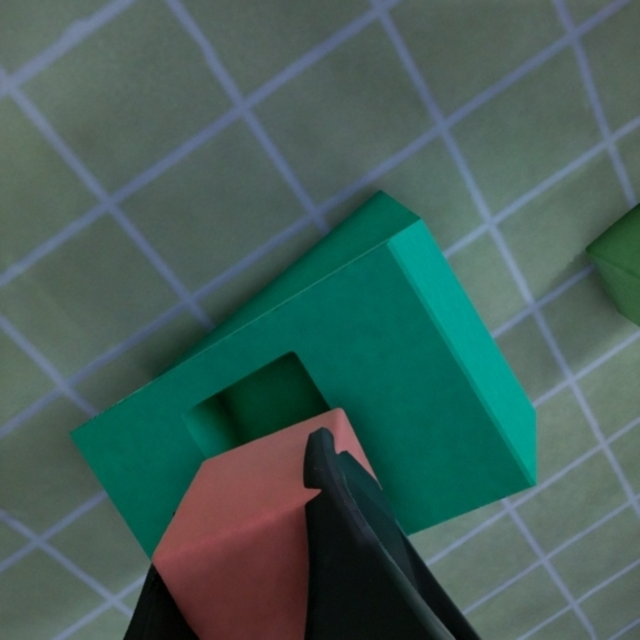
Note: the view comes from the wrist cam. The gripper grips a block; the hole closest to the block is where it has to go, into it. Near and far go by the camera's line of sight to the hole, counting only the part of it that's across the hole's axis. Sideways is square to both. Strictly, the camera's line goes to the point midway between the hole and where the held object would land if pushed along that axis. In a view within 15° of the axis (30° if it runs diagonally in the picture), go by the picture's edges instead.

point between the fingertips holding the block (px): (273, 498)
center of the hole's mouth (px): (274, 449)
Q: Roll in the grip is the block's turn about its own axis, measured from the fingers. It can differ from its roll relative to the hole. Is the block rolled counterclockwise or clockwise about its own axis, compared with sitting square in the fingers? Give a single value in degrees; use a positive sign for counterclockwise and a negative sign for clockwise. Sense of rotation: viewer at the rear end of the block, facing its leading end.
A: -12
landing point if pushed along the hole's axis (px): (316, 481)
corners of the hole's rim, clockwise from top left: (177, 414), (293, 348), (378, 486), (256, 540)
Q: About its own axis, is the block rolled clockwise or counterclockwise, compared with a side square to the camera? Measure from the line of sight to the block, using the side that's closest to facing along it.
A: counterclockwise
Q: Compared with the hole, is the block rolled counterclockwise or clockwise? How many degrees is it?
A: 8° clockwise
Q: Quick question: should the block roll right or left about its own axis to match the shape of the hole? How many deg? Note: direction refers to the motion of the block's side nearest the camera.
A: 8° left
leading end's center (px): (303, 501)
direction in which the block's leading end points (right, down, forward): [0.09, -0.27, 0.96]
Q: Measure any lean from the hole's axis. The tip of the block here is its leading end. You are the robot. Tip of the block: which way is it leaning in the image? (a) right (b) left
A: b
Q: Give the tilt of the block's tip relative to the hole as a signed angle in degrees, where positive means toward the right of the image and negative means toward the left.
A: -11°
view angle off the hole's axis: 33°
